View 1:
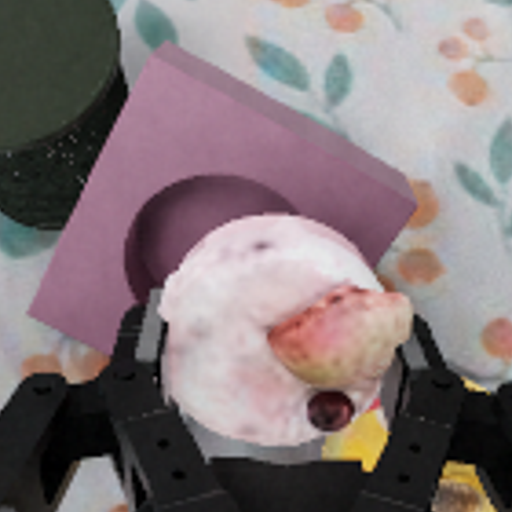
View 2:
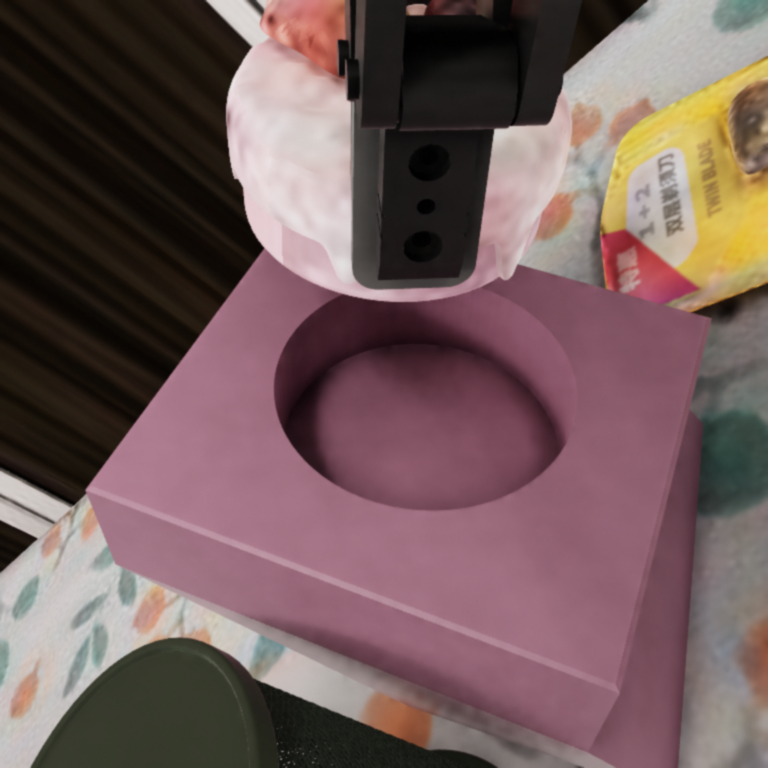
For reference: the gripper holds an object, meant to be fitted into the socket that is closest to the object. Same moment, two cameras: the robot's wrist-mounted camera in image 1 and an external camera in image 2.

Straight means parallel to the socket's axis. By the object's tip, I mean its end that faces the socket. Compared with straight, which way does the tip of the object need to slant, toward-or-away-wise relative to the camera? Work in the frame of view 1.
Away from the camera

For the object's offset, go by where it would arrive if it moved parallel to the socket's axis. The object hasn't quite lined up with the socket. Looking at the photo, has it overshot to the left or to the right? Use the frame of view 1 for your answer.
It has overshot to the right.

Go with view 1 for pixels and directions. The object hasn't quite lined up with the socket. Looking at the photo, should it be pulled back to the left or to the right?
It should be pulled back to the left.

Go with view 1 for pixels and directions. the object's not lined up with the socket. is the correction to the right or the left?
to the left

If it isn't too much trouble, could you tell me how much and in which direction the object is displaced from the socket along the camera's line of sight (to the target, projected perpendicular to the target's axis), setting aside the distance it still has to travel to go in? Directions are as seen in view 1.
8.0 mm toward the camera
